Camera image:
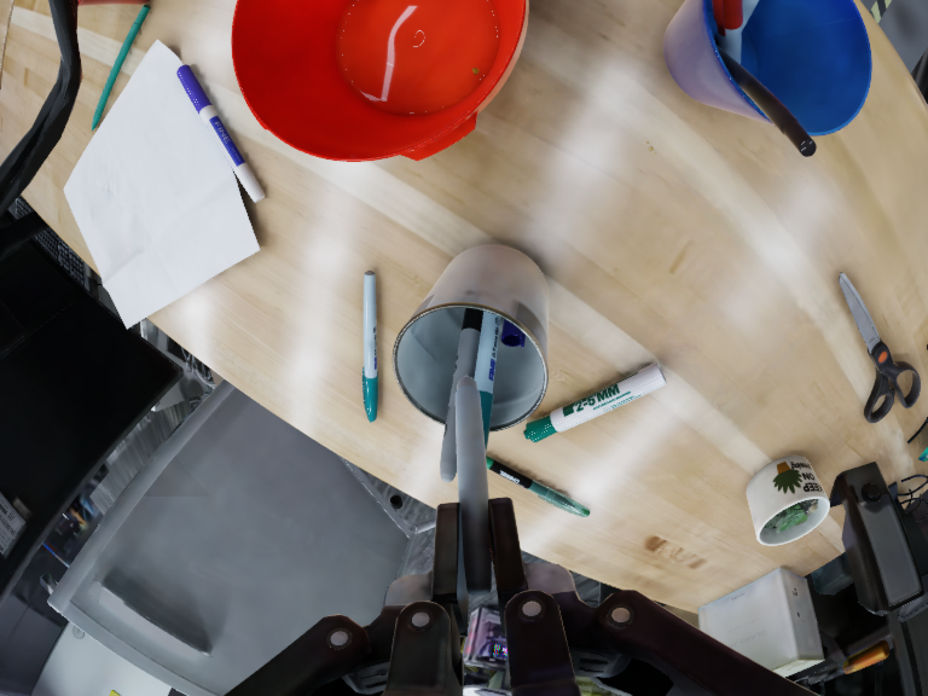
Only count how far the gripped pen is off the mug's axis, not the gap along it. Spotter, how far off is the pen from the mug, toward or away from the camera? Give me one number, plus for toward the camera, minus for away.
+5 mm

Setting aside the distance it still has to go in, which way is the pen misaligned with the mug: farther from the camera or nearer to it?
Nearer

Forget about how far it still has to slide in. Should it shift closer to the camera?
No

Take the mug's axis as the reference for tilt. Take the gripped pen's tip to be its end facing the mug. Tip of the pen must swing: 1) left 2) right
2

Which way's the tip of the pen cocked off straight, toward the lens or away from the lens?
Away

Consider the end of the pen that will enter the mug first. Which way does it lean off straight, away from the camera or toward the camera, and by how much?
Away from the camera, 5°
